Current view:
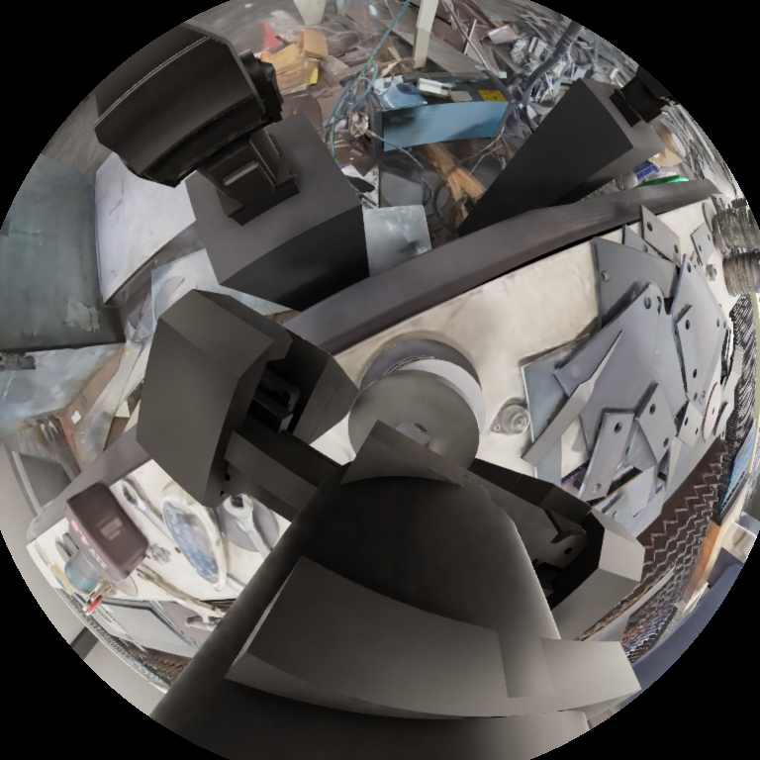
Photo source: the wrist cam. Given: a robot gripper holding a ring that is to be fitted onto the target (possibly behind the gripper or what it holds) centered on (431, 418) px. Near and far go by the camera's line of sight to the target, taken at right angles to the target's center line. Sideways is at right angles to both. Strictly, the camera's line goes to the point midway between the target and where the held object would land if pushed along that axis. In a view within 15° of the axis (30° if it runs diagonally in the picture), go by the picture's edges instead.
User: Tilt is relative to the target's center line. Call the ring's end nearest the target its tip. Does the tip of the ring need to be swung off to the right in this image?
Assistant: No.
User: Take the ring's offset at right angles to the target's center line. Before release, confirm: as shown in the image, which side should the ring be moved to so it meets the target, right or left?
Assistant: Right
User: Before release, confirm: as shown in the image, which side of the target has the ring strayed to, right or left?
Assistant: Left
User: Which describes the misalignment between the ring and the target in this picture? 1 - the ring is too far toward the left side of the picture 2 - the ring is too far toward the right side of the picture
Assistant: 1
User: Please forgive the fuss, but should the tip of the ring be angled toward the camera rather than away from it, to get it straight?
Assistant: No
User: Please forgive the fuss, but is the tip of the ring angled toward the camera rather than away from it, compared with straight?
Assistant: Yes
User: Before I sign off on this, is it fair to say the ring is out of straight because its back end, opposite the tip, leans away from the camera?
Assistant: Yes
